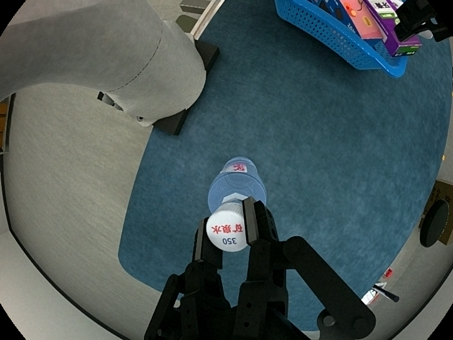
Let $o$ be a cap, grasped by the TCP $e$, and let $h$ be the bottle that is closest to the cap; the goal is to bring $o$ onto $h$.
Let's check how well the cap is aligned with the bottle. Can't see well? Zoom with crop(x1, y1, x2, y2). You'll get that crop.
crop(180, 170, 280, 270)
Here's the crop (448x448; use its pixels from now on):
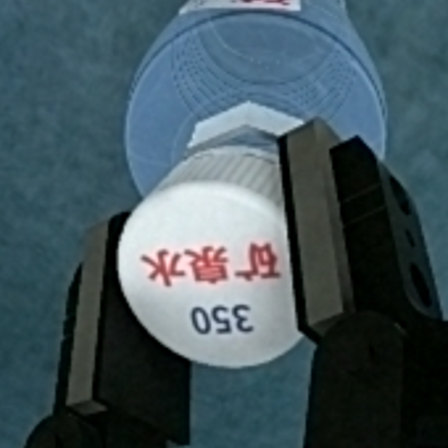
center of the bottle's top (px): (248, 199)
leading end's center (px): (242, 237)
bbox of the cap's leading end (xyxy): [152, 145, 338, 320]
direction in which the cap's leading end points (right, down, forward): [0.31, -0.15, 0.94]
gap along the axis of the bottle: 5.9 mm
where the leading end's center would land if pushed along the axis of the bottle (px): (244, 222)
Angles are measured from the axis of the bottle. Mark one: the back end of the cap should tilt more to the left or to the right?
right
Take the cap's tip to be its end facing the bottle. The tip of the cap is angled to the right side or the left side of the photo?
It is angled to the right side.
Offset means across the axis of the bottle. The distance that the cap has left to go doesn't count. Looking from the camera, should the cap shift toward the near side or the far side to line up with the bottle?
Near side
